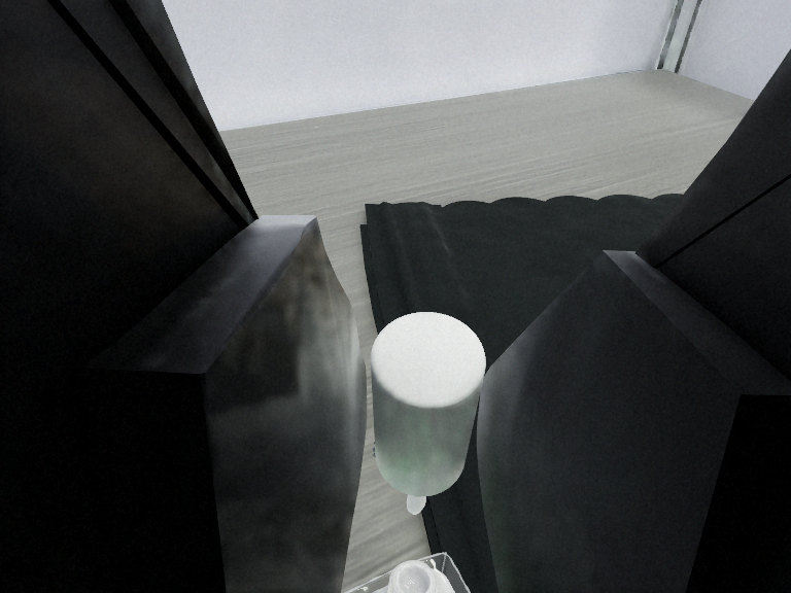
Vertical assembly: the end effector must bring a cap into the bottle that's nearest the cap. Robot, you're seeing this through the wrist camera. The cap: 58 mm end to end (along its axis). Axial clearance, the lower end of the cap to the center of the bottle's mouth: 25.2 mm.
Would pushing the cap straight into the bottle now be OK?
Not yet. Swing the cap's top 14 degrees away from the camera, pivoting on its leading end. Move the cap 1.7 mm right and 1.7 mm towards the camera. Then push it straight in.
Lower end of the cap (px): (415,509)
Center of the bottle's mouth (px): (414,580)
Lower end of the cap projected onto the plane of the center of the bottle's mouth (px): (407,571)
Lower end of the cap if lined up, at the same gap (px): (423,518)
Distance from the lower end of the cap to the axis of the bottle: 2.5 mm
